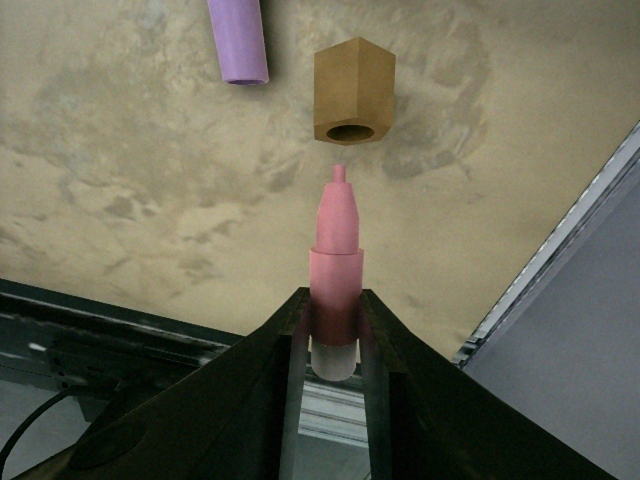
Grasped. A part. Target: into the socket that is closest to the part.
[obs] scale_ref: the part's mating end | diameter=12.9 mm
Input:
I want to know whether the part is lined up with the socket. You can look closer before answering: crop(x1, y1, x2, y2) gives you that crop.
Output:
crop(200, 110, 430, 340)
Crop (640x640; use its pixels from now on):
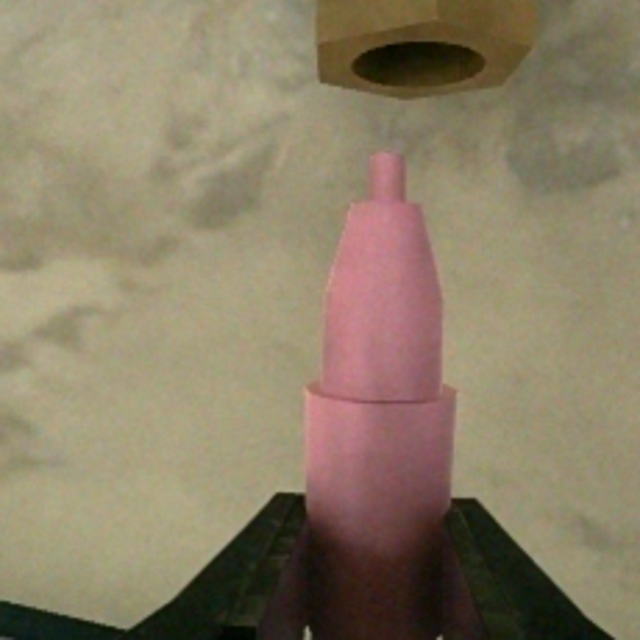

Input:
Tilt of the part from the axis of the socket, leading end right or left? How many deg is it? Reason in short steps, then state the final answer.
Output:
Leading end at [388, 148]
50 mm back along its center line: [376, 524]
If it were straight, that would be at [379, 530]
The difference has a component of 3.4 px left
At about 7.38 px/mm, that's 3.4 / 7.38 = 0.5 mm
Its tail end leans asin(0.5 / 50) = 1° that way, so its leading end points right
Answer: right, 1°

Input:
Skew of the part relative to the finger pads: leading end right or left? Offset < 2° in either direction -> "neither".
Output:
neither

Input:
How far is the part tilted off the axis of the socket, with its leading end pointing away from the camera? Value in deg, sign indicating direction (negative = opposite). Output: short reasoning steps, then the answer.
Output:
Leading end at [388, 148]
50 mm back along its center line: [376, 524]
If it were straight, that would be at [379, 530]
The difference has a component of 6.0 px farther from the camera
At about 2.54 px/mm, that's 6.0 / 2.54 = 2.4 mm
Its tail end leans asin(2.4 / 50) = 3° that way, so its leading end points closer to the camera
Answer: -3

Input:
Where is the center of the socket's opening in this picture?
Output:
[417, 66]

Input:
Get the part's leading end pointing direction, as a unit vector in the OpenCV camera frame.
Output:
[0.02, -0.99, -0.15]

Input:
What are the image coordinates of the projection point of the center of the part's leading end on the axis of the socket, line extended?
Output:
[415, 152]

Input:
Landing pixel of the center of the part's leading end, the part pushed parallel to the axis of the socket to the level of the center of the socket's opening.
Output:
[390, 59]
